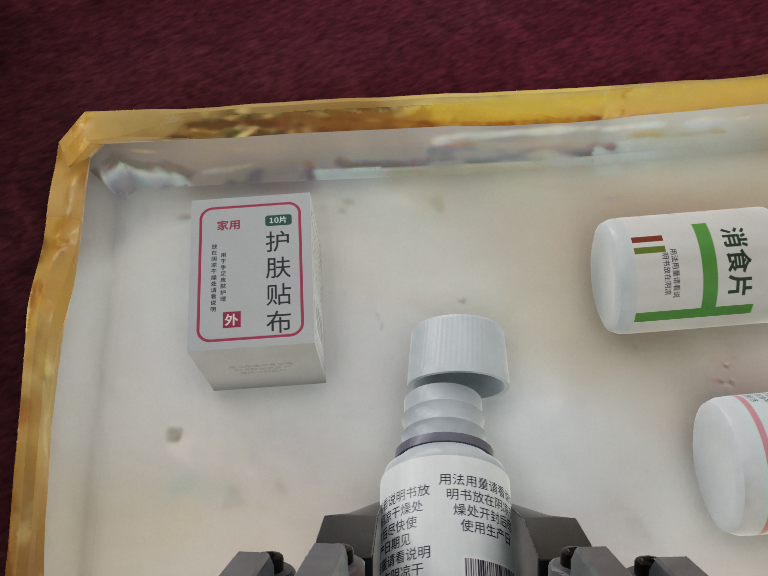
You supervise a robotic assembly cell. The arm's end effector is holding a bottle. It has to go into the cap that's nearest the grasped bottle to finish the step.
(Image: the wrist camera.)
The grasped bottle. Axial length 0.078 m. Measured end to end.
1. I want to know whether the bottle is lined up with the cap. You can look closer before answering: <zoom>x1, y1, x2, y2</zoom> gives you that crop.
<zoom>260, 236, 600, 576</zoom>
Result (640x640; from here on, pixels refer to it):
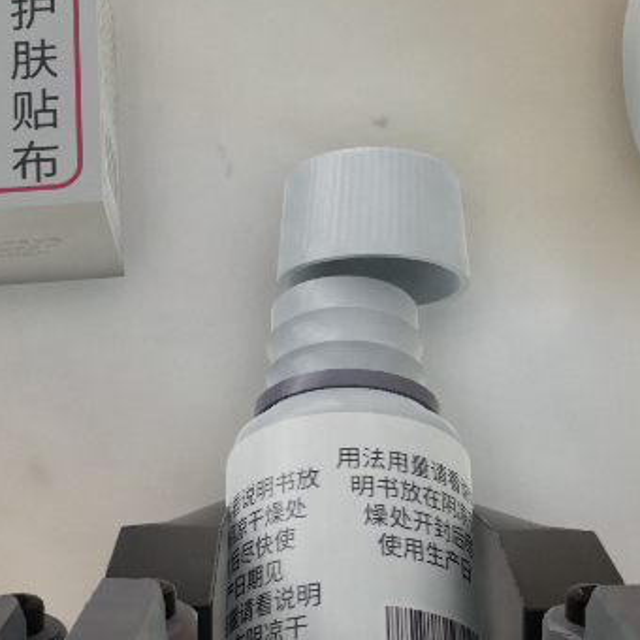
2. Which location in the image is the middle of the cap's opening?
[373, 284]
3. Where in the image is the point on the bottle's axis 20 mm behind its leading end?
[347, 439]
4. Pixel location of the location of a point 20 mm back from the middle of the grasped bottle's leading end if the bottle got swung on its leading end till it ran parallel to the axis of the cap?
[345, 451]
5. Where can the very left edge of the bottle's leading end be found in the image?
[271, 315]
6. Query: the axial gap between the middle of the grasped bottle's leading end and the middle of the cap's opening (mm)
4.6 mm
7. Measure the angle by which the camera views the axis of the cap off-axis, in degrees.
72°
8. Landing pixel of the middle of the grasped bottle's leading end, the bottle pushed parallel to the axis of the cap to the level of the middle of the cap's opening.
[343, 284]
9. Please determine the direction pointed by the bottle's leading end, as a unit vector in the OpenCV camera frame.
[0.02, -0.79, 0.62]
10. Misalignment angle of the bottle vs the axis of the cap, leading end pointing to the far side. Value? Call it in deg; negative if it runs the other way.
+14
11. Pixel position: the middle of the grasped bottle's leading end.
[344, 314]
